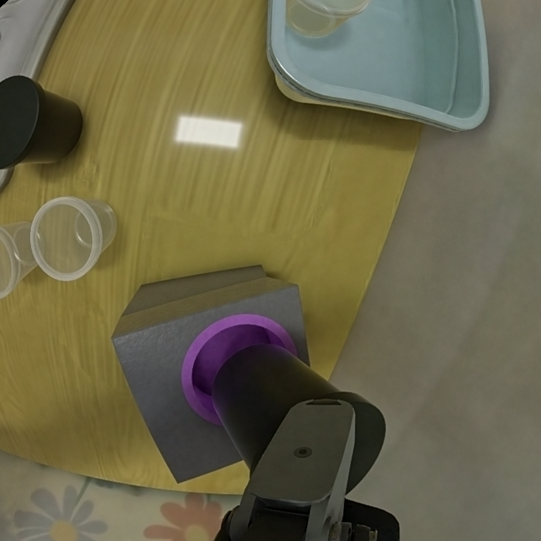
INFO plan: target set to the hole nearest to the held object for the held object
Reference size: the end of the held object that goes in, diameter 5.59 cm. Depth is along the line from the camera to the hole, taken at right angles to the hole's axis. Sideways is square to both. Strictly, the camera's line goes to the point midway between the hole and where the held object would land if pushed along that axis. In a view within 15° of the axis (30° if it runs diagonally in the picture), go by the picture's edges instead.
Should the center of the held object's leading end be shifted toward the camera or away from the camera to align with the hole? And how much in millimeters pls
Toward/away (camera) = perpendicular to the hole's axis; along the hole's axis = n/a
toward, 7.9 mm
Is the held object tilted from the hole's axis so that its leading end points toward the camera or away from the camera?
toward
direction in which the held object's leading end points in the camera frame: [-0.49, -0.28, 0.83]
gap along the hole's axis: 6.7 mm
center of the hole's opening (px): (243, 374)
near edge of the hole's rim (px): (212, 335)
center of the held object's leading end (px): (256, 386)
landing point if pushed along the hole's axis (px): (252, 381)
